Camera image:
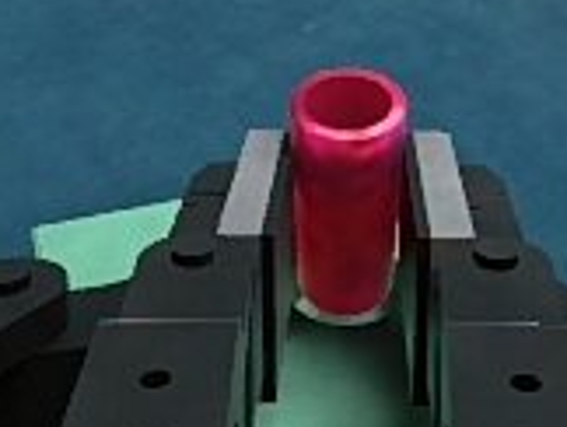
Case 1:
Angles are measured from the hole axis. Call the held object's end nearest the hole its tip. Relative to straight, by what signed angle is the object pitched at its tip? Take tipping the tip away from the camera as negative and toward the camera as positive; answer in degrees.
-4°

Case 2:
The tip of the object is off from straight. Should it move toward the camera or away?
toward

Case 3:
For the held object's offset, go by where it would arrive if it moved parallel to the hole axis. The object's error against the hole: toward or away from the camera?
Toward

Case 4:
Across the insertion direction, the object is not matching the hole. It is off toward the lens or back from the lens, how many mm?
Toward the lens, 2.8 mm.

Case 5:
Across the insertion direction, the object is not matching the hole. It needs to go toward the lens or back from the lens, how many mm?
Back from the lens, 2.8 mm.
